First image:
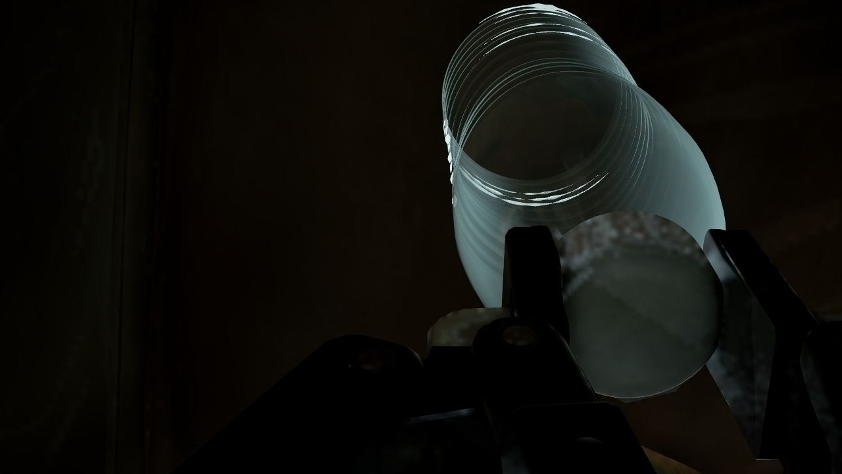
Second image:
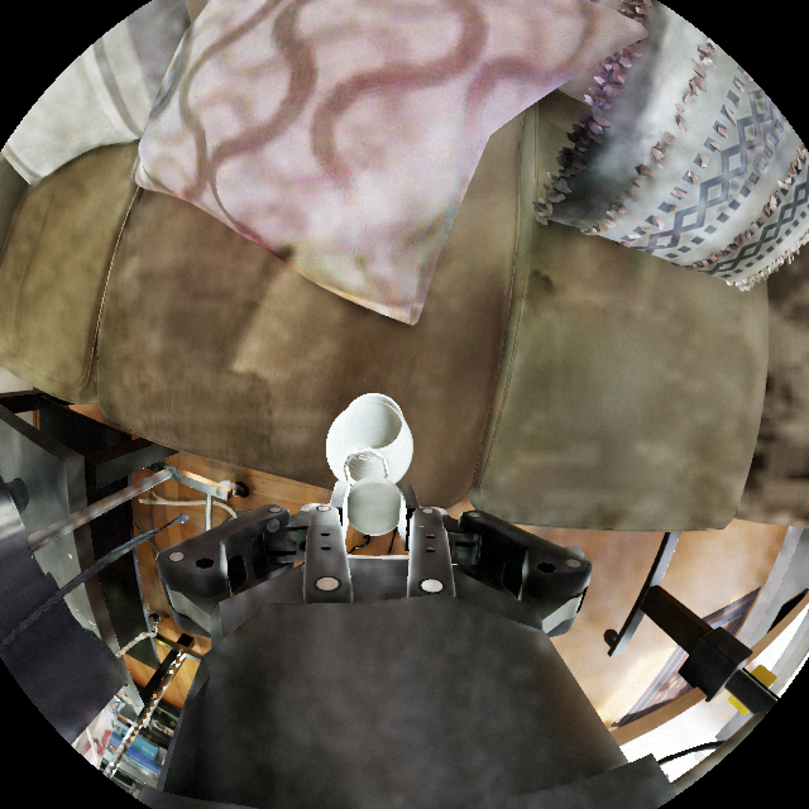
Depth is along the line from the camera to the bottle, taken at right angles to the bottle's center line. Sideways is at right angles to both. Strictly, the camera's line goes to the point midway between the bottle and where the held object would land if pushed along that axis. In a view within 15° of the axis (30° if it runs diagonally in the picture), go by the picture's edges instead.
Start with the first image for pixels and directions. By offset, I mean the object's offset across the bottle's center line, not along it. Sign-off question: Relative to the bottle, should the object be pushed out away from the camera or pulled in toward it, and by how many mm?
Out away from the camera, 15.5 mm
